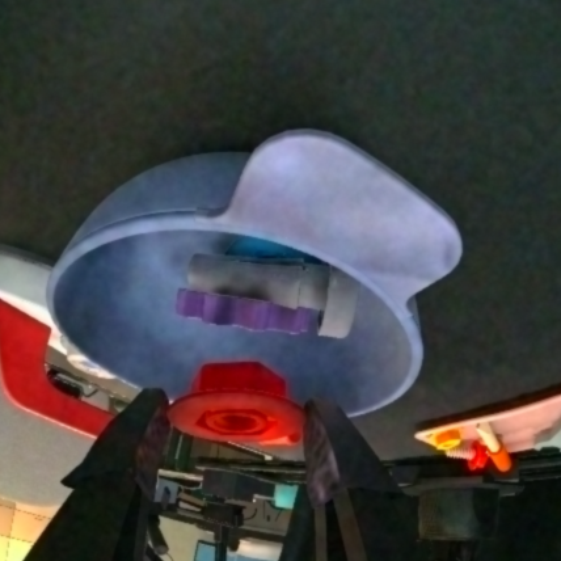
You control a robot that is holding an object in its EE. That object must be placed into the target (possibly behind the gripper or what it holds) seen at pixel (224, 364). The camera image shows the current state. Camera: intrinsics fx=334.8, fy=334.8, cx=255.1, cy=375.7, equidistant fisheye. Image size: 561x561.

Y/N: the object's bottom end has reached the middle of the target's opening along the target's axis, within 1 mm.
No
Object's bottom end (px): (237, 382)
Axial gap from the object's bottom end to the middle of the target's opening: 8.8 mm
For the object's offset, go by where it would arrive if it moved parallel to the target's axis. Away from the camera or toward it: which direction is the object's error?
Toward the camera.
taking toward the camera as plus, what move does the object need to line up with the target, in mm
-10.3 mm
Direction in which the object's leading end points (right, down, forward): [0.01, -0.89, 0.46]
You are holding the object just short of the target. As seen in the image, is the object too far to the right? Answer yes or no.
Yes
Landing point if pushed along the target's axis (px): (243, 354)
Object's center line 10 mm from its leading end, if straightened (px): (231, 416)
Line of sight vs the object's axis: 64°
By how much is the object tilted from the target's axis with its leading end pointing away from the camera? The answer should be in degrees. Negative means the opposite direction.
7
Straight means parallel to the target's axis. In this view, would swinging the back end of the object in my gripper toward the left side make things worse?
No
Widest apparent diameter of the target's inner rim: 362 px
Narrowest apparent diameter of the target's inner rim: 175 px
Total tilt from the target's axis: 10°
